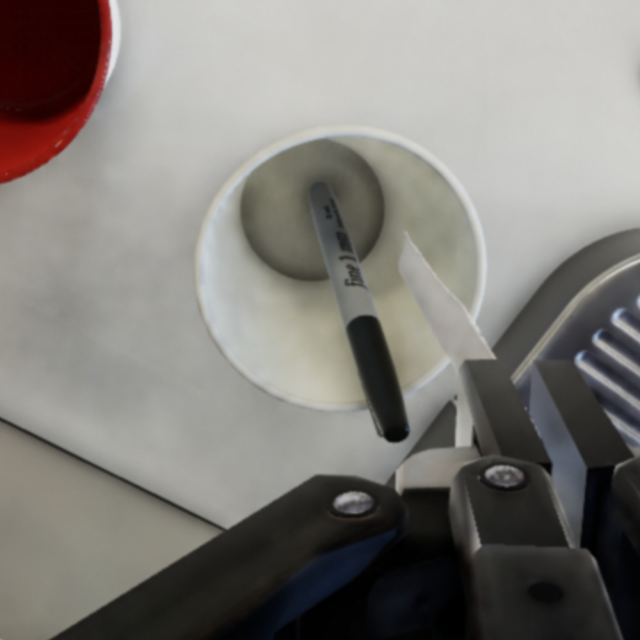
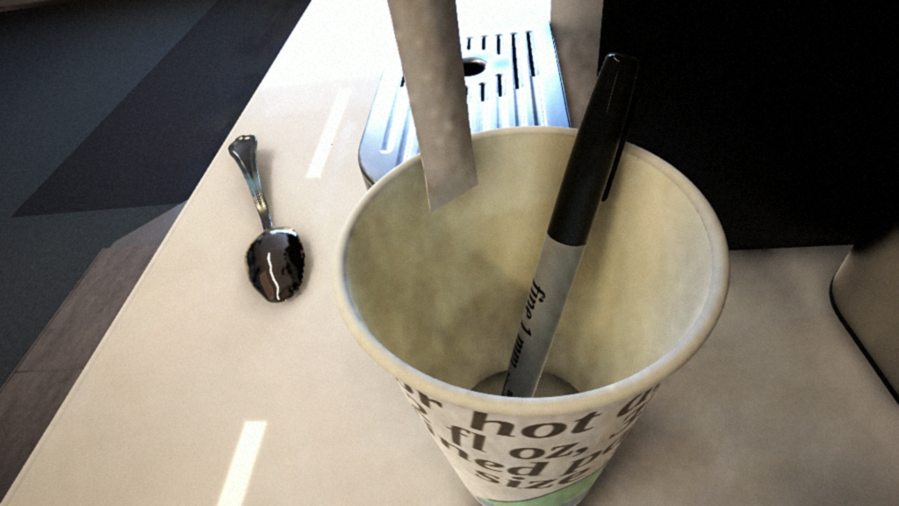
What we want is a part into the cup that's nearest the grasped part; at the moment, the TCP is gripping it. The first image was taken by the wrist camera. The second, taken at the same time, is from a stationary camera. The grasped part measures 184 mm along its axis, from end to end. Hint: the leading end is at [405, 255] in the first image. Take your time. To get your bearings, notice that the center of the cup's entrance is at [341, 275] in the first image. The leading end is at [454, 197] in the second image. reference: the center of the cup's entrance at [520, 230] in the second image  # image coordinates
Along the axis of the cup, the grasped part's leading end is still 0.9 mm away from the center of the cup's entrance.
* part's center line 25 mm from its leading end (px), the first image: [414, 271]
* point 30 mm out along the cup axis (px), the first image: [354, 300]
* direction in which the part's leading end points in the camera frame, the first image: [-0.01, -0.26, 0.97]
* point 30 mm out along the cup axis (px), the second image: [515, 116]
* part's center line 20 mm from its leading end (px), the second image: [444, 133]
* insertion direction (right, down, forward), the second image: [0.13, 0.69, 0.71]
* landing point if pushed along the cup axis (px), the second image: [455, 200]
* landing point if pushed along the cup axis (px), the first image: [405, 255]
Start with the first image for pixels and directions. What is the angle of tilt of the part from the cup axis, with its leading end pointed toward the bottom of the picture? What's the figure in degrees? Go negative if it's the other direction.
+2
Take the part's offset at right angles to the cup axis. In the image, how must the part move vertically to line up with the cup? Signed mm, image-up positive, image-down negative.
-6 mm
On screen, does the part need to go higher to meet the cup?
No
